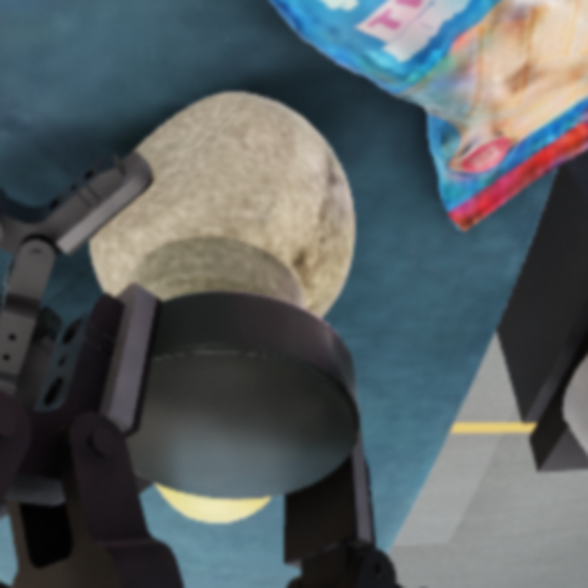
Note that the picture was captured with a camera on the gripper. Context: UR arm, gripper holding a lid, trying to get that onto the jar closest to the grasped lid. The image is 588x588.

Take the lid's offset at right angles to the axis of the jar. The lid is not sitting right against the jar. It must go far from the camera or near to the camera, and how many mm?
Far from the camera, by 16.2 mm.
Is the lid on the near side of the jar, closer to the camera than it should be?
Yes
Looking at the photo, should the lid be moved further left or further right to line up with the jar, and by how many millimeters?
Further left, 6.5 mm
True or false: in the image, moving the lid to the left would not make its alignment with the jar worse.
True
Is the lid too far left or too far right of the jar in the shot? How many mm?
Right, 6.5 mm
